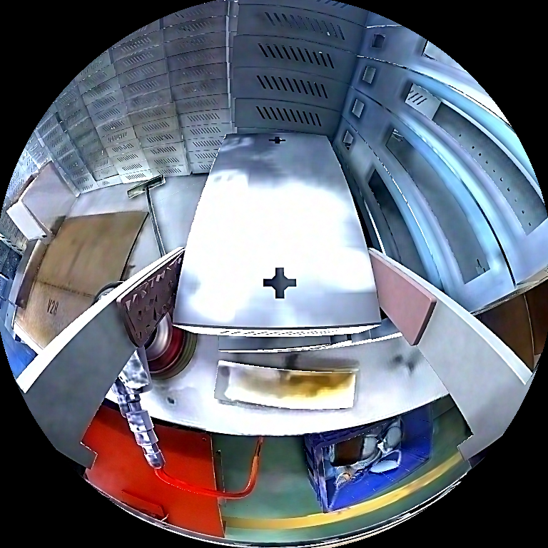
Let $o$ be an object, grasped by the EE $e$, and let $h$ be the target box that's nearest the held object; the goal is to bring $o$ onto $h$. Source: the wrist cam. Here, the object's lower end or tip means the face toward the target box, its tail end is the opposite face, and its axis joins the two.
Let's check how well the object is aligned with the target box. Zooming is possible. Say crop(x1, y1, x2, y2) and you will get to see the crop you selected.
crop(50, 120, 380, 450)
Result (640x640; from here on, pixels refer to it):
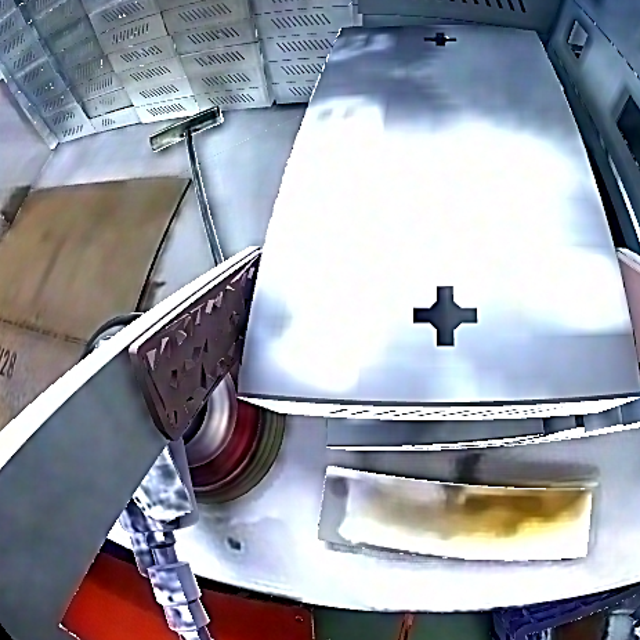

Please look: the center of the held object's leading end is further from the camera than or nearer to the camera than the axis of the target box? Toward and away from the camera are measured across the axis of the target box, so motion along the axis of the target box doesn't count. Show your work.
Lower end at [438, 184], target box at [427, 266]
Gap along the axis ≈ 52.9 mm
Pushed straight on, it lands at [427, 258]
Its miss has a component of 8.2 px further from the camera
Scale that way ≈ 1.79 px/mm
Offset = 8.2 / 1.79 = 4.6 mm
Answer: Further

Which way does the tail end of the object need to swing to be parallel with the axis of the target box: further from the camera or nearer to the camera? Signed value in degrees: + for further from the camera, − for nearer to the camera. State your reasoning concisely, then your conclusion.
If it were straight, the object would be seen about 43° from end-on
It's seen about 42° from end-on
Its tail end leans 43 - 42 = 1° nearer to the camera, so its lower end points further from the camera
Answer: 1

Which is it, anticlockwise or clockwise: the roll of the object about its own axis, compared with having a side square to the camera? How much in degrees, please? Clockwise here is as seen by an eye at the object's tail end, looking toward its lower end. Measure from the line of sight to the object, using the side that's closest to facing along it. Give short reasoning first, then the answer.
Across its lower end, its midline runs from [316, 187] to [560, 189]
Square to the camera, that would run from [316, 186] to [560, 190]
So it's rolled about 1° anticlockwise
Answer: 1° anticlockwise

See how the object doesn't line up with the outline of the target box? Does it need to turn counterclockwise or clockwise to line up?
counterclockwise

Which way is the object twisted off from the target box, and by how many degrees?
Clockwise, 4°

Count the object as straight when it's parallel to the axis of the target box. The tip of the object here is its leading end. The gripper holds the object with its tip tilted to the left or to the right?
The tip is tilted to the right.

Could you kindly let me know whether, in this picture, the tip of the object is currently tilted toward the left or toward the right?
The tip is tilted toward the right.

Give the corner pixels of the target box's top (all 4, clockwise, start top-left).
[343, 149], [495, 152], [545, 434], [324, 447]

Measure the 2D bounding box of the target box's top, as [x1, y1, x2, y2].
[324, 149, 545, 447]

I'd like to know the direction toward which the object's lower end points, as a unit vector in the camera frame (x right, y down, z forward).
[0.00, 0.41, 0.91]

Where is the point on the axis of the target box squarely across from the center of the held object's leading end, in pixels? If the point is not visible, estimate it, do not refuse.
[439, 193]
